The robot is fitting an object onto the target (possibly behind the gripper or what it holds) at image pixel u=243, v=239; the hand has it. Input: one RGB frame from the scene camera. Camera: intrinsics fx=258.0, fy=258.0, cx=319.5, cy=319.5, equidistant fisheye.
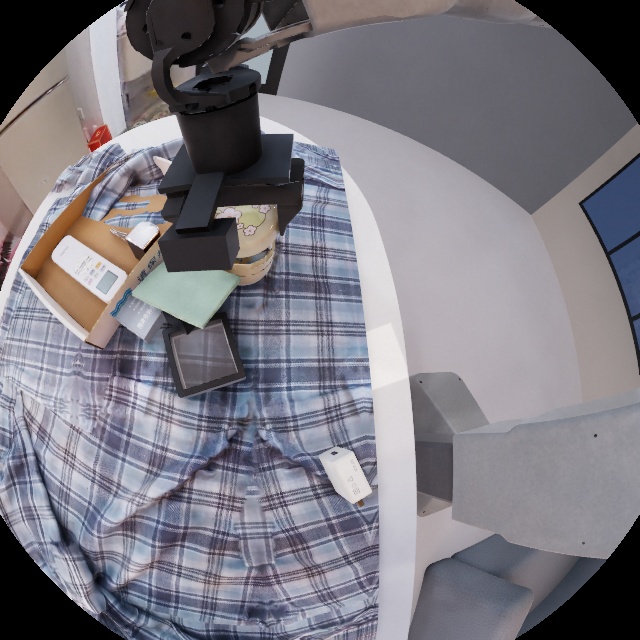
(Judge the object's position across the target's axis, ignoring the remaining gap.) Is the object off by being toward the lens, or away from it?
Away from the lens, 6 mm.
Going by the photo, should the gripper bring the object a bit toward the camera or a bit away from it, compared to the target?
A bit toward the camera, 6 mm.
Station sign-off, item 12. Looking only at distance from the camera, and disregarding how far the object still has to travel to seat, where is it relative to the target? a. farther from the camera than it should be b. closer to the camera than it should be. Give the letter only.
a
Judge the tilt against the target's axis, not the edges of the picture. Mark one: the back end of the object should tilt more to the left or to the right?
right
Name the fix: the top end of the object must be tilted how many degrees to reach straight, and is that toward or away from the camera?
4 degrees away from the camera
